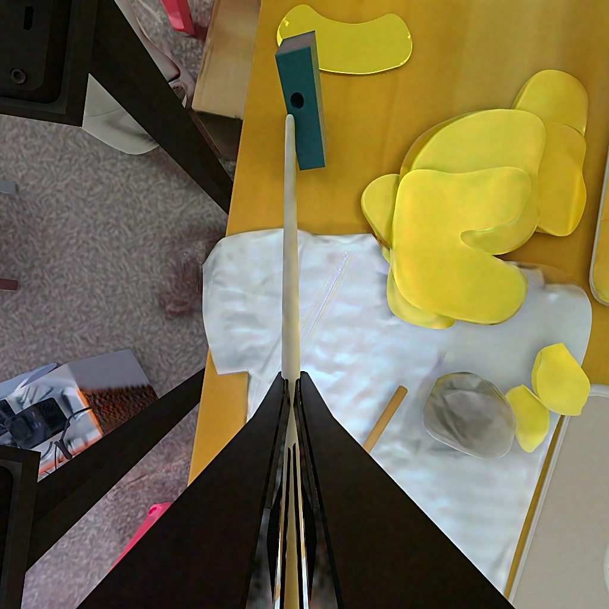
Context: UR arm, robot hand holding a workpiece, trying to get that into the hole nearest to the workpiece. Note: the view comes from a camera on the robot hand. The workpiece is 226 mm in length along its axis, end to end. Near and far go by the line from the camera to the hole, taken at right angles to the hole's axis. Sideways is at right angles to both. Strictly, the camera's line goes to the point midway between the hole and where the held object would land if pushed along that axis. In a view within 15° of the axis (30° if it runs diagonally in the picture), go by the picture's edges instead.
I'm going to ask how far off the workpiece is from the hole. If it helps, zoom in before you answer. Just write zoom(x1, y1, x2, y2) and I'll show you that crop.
zoom(240, 70, 340, 170)
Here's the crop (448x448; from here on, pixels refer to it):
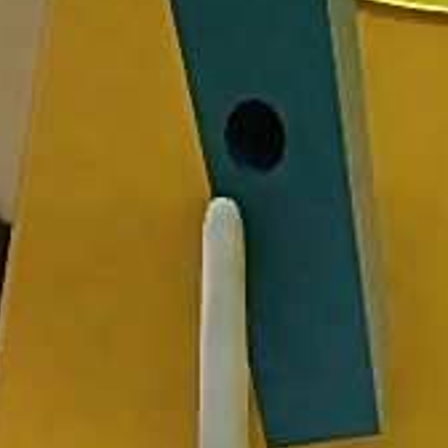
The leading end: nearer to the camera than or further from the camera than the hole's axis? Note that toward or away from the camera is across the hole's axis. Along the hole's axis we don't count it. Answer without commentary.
Further
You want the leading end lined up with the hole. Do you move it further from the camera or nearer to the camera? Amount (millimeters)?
5.8 mm nearer
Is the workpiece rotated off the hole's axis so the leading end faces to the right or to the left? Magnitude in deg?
11 deg left
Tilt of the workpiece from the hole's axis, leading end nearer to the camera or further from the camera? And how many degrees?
11 deg nearer
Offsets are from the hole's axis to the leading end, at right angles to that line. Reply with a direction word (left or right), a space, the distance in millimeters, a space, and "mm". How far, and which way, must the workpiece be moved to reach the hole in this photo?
right 1.3 mm
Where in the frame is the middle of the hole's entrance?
[255, 138]
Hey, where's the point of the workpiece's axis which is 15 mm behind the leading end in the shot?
[223, 301]
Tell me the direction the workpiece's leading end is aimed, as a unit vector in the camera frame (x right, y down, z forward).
[-0.02, -0.96, 0.27]
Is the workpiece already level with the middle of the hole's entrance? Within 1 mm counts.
No
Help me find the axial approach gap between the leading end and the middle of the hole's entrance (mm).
6.4
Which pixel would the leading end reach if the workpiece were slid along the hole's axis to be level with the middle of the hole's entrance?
[230, 185]
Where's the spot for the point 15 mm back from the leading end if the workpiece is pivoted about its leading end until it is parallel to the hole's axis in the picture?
[206, 268]
